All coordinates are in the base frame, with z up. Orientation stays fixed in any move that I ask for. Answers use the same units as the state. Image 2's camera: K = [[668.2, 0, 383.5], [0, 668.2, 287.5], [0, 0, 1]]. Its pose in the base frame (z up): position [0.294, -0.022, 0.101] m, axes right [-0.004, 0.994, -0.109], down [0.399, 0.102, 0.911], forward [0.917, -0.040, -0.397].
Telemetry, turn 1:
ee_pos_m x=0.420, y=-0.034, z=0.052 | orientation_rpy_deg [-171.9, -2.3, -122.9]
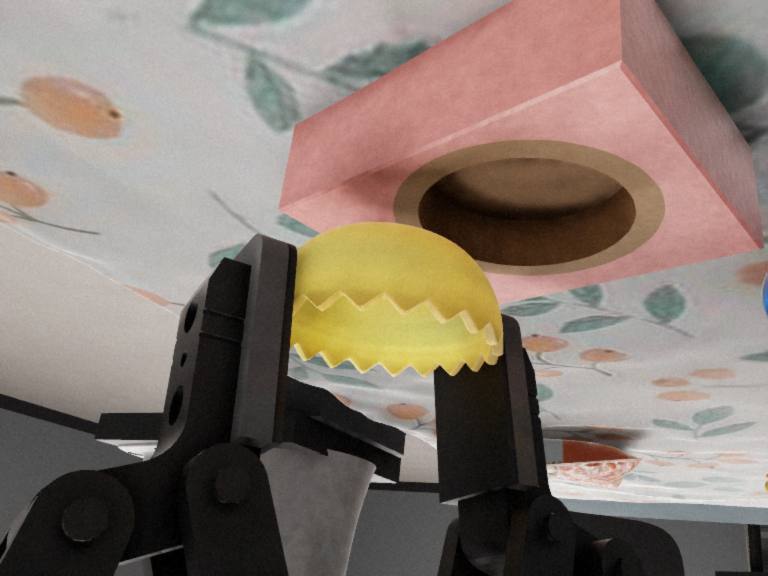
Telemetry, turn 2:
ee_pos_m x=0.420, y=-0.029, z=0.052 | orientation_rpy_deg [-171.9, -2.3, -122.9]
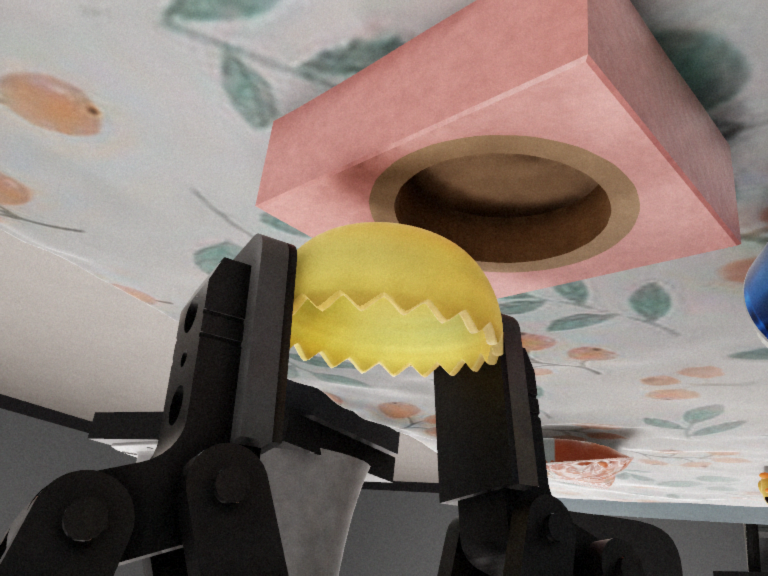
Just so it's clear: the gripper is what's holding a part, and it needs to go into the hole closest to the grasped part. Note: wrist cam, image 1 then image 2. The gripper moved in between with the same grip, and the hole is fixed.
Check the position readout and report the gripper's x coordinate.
0.420 m

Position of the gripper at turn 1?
x=0.420, y=-0.034, z=0.052

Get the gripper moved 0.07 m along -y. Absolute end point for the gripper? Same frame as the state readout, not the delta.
x=0.420, y=-0.099, z=0.052
